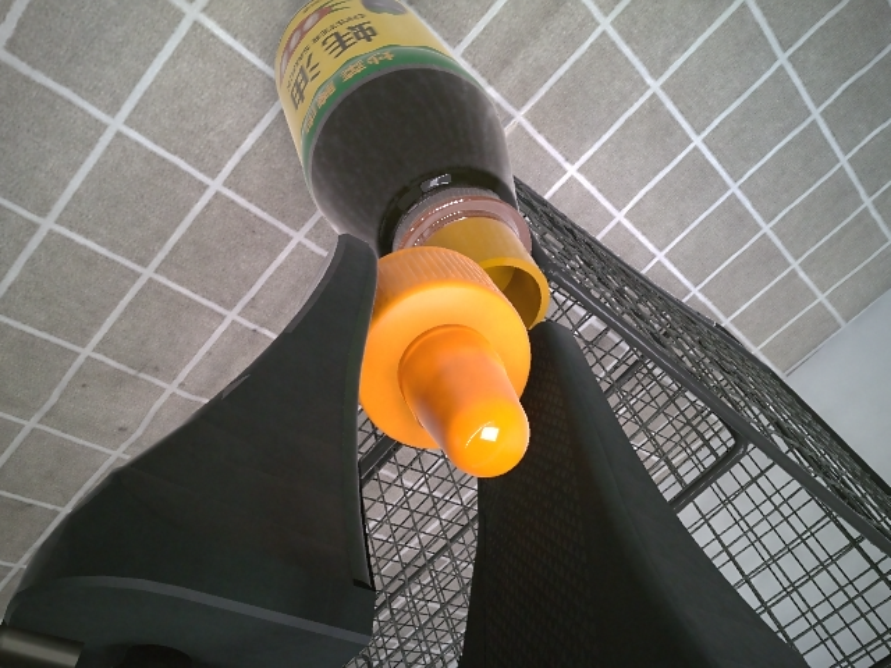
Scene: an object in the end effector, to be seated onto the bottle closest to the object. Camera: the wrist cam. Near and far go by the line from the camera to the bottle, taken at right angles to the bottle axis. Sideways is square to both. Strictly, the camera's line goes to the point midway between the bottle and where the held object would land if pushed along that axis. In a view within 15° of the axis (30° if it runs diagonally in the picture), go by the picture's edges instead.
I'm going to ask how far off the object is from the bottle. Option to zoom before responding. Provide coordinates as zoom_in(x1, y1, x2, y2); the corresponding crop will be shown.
zoom_in(110, 158, 620, 668)
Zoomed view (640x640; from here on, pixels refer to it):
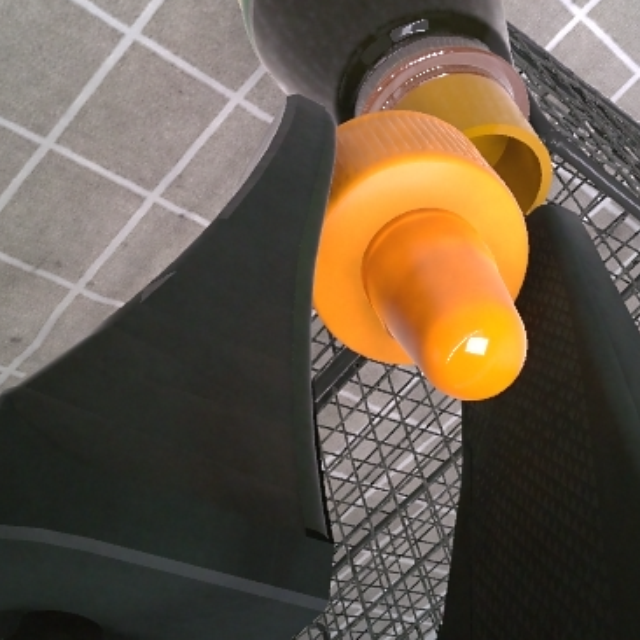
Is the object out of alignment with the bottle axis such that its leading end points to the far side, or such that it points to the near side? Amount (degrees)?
far side, 18°
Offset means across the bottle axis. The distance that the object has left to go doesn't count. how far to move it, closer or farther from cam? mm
farther, 9.0 mm
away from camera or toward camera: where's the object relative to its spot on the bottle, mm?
toward camera, 9.0 mm
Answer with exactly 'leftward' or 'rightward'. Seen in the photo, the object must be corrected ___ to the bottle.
rightward
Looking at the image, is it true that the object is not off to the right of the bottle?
Yes
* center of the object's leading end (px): [390, 214]
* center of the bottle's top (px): [479, 191]
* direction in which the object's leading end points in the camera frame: [-0.25, -0.34, 0.91]
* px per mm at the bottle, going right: 6.3
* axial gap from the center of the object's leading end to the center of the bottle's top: 5.8 mm
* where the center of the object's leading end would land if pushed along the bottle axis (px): [381, 191]
